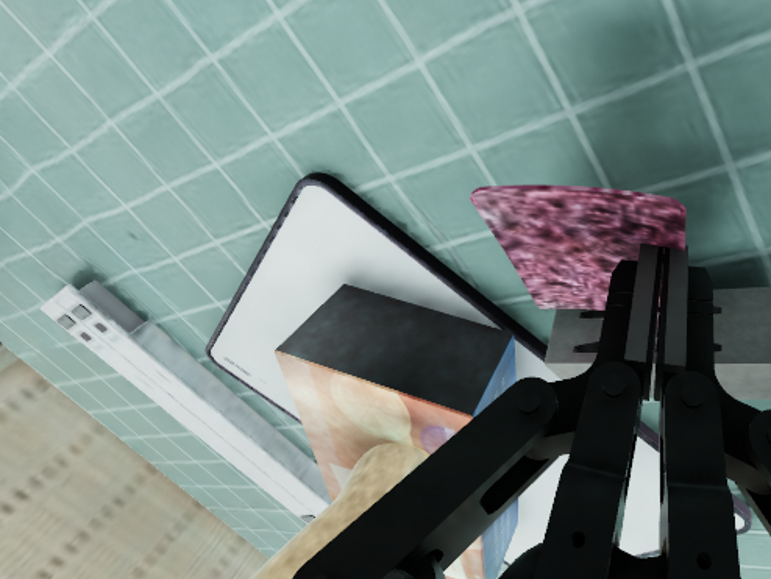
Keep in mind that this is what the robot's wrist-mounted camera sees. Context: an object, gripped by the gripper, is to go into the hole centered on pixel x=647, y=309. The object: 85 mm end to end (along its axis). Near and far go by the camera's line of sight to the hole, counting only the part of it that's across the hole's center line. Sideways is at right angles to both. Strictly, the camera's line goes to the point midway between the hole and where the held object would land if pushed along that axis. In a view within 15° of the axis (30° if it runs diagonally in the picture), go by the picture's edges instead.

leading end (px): x=609, y=312
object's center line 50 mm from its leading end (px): x=591, y=254
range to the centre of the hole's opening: 20.7 cm
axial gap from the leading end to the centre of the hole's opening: 7 mm
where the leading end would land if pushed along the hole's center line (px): x=615, y=320
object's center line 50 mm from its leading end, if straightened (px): x=554, y=238
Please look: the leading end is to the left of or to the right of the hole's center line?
left
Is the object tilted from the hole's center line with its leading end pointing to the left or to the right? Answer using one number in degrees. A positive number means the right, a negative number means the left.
-8
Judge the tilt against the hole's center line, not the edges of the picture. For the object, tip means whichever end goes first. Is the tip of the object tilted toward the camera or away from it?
away
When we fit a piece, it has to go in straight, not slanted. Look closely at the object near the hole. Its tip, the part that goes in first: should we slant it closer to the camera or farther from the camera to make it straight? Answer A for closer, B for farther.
A
